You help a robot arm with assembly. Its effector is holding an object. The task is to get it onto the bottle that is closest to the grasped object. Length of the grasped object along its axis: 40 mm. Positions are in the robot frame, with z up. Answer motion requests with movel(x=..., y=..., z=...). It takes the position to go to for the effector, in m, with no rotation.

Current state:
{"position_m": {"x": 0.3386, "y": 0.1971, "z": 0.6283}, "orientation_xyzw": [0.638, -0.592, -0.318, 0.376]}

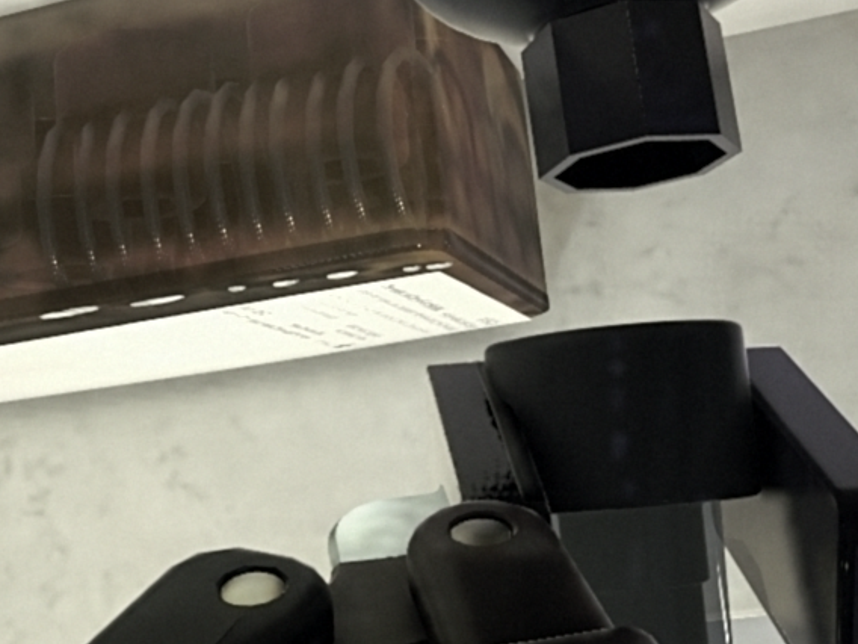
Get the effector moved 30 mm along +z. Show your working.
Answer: Now at {"x": 0.3386, "y": 0.1971, "z": 0.6283}
Move by {"x": 0.0000, "y": 0.0000, "z": 0.0300}
x: 0.3386 + 0.0000 = 0.3386
y: 0.1971 + 0.0000 = 0.1971
z: 0.6283 + 0.0300 = 0.6583
=> movel(x=0.3386, y=0.1971, z=0.6583)
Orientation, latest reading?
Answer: [0.638, -0.592, -0.318, 0.376]
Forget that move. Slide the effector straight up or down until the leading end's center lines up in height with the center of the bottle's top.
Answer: movel(x=0.3386, y=0.1971, z=0.6112)
